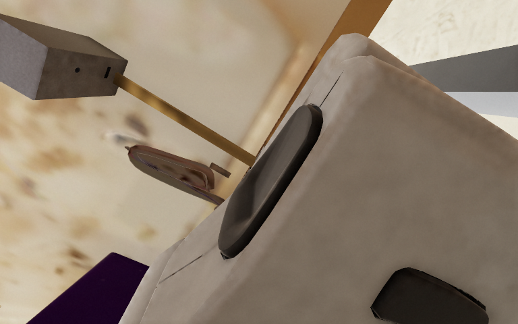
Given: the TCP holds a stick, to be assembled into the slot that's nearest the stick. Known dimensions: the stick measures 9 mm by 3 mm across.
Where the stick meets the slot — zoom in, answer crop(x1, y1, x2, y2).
crop(80, 30, 180, 130)
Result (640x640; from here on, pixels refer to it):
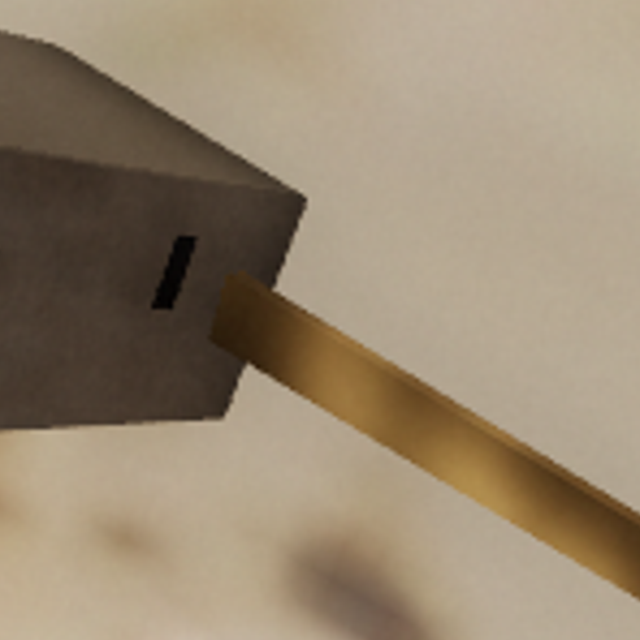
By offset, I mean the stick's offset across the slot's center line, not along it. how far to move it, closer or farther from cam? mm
closer, 3.2 mm
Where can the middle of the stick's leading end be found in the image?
(226, 306)
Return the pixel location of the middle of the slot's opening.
(174, 273)
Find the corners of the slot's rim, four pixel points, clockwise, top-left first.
(177, 234), (198, 237), (172, 310), (150, 309)
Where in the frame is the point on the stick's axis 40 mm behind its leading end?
(514, 481)
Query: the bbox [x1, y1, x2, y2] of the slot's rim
[150, 234, 198, 310]
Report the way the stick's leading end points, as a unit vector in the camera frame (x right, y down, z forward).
[-0.85, -0.52, -0.08]
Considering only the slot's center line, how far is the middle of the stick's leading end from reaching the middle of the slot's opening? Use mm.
5.1 mm
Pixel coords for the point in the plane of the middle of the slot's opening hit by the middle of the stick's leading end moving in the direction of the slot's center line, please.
(188, 283)
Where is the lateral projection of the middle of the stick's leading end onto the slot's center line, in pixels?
(213, 296)
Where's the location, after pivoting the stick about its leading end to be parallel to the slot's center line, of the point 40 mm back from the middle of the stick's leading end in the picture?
(516, 480)
